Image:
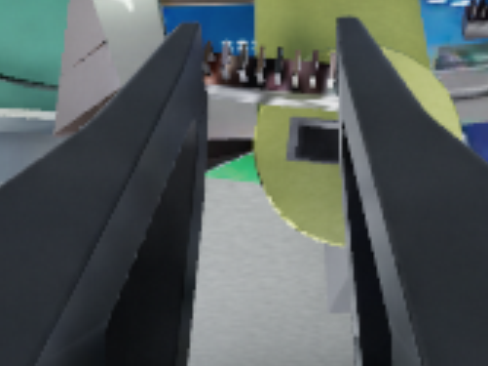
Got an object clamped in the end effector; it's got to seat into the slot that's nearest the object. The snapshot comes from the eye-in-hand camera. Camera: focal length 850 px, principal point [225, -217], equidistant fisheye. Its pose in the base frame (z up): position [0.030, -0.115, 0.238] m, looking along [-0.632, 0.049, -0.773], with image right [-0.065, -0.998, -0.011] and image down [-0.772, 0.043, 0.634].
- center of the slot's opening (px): [359, 144]
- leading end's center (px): [272, 89]
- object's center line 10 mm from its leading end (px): [270, 71]
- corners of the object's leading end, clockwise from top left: [209, 67], [340, 80], [337, 110], [205, 97]
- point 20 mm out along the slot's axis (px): [369, 131]
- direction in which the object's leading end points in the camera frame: [0.09, 0.59, 0.80]
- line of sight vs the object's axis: 16°
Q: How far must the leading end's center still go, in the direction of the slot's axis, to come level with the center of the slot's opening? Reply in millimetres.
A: Unclear from nearly end-on: probably 25 to 42 mm. A side view would settle it.
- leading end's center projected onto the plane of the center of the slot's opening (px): [274, 113]
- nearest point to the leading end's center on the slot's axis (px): [374, 125]
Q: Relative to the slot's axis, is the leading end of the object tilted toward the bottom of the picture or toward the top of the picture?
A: down
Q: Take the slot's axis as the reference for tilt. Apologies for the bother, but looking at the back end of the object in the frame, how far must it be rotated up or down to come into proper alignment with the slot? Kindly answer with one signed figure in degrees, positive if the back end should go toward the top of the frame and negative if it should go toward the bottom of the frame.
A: -6°
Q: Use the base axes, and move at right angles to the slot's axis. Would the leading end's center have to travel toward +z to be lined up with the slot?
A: yes
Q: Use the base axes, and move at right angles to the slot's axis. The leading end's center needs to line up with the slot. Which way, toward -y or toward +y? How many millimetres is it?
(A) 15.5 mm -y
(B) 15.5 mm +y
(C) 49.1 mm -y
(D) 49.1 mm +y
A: A
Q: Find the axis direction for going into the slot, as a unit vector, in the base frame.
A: [-0.94, 0.00, -0.35]
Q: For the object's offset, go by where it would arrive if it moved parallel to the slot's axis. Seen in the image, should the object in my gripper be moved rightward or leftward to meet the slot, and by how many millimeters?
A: Rightward, 15.6 mm
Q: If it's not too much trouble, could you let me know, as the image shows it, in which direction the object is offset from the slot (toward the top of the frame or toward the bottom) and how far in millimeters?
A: Toward the top of the frame, 6.4 mm
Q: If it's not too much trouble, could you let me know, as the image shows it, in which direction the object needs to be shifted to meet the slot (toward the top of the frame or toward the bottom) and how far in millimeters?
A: Toward the bottom of the frame, 6.4 mm
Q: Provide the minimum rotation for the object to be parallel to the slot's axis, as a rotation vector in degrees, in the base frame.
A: [1, -6, -1]
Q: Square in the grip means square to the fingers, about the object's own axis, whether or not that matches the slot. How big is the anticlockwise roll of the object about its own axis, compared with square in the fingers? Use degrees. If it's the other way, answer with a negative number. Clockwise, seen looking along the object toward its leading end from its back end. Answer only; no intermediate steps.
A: -7
